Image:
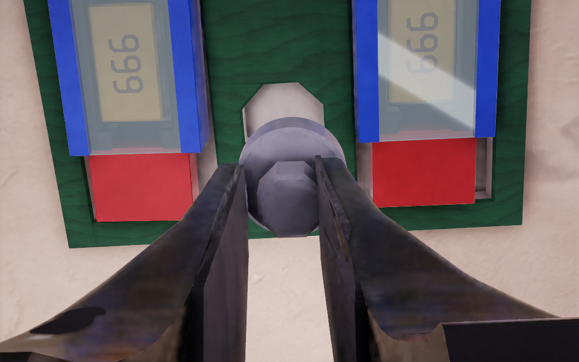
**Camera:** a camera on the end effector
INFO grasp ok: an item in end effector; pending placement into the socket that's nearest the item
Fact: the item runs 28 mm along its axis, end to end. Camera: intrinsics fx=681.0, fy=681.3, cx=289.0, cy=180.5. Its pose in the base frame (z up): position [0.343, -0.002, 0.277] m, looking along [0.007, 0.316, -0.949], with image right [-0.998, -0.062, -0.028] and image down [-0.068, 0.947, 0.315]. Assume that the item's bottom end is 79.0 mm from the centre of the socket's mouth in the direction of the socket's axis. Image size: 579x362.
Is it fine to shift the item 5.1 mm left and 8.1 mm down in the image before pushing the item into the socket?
Yes. It's already straight, so go ahead.
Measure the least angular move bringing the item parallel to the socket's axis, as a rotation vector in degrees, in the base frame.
[0, 1, 0]
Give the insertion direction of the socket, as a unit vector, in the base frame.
[0.00, 0.00, -1.00]
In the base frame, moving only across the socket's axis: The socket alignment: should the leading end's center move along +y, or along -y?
+y
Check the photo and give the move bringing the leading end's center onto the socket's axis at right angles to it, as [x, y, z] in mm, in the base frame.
[4.6, 8.4, 0.0]
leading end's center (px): (292, 168)
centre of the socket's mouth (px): (283, 124)
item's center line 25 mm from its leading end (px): (291, 202)
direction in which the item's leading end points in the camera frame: [0.01, -0.31, 0.95]
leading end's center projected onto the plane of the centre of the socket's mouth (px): (297, 101)
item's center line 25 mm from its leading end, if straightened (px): (289, 203)
